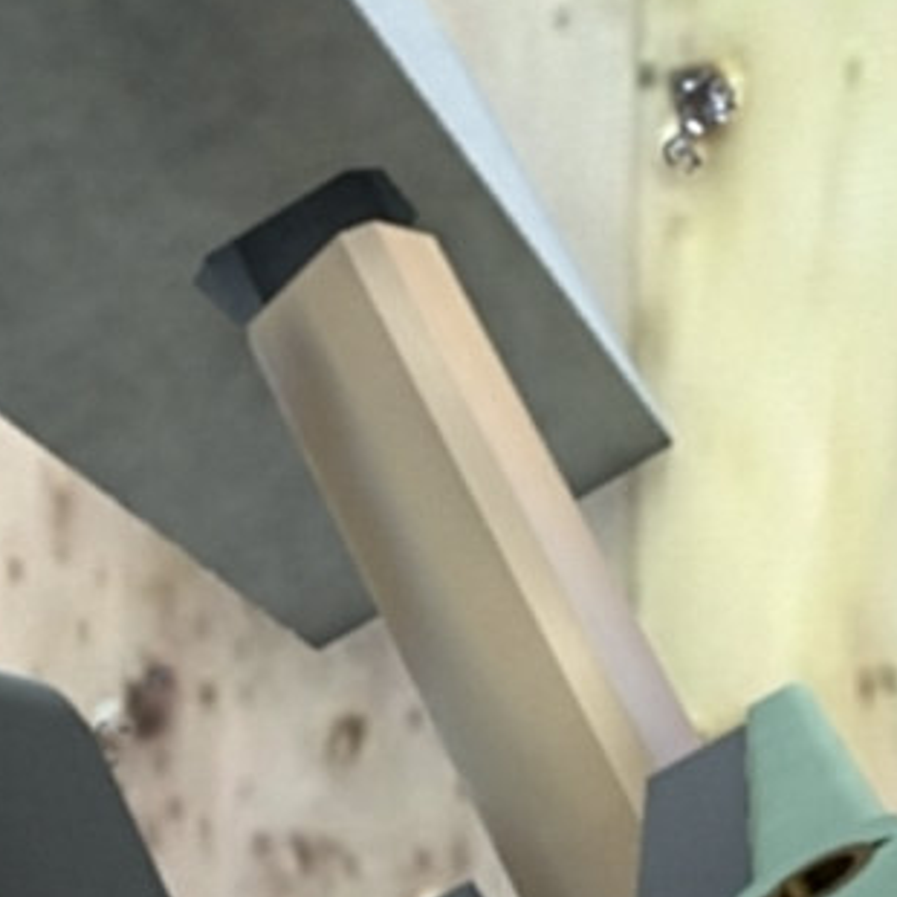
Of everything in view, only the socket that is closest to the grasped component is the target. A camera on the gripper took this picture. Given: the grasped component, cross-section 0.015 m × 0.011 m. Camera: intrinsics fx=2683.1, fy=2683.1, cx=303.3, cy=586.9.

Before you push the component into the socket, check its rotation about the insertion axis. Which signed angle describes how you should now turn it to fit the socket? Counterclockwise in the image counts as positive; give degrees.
-23°
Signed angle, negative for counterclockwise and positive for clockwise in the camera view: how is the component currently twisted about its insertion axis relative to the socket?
-23°
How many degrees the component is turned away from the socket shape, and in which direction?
23° counterclockwise
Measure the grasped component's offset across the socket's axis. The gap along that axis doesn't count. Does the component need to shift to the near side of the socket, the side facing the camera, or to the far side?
far
